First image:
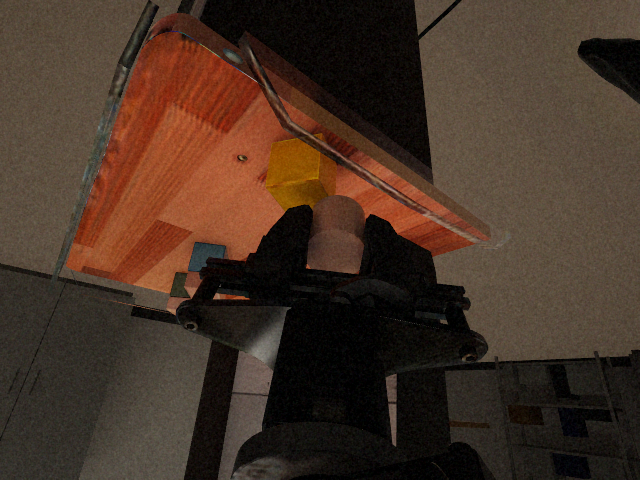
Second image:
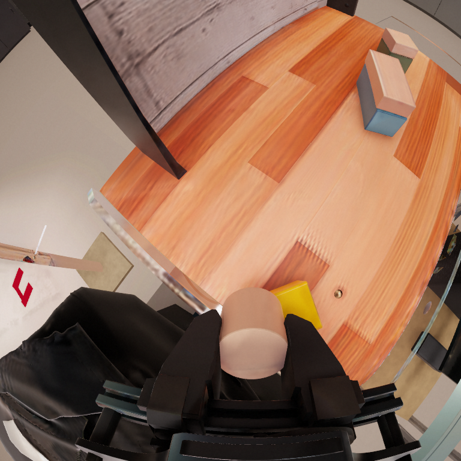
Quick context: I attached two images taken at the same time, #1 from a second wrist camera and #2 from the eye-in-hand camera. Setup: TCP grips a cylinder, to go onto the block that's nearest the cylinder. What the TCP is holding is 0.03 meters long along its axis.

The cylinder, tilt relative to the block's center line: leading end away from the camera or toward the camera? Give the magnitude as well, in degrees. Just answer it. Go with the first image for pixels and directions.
away, 27 deg
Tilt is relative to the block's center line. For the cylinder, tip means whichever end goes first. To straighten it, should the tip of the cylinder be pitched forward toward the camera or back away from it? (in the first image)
The tip should be pitched forward toward the camera.
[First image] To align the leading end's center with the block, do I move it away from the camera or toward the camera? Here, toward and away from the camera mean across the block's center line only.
toward
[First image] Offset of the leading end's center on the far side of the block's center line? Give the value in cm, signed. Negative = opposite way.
0.29
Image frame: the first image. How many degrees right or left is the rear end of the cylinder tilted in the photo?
2° left.
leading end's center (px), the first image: (337, 218)
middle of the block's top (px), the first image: (301, 198)
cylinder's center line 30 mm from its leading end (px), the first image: (335, 255)
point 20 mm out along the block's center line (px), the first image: (297, 232)
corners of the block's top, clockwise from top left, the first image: (264, 187), (318, 179), (335, 208), (286, 214)
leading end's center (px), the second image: (251, 312)
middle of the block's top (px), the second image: (290, 315)
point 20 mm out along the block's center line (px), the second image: (296, 322)
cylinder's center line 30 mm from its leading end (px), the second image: (252, 357)
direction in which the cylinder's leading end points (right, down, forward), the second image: [0.07, -0.27, 0.96]
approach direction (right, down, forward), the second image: [0.10, 0.20, 0.98]
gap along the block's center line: 0.88 cm
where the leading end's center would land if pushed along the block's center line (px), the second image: (252, 309)
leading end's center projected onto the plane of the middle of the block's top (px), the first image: (338, 204)
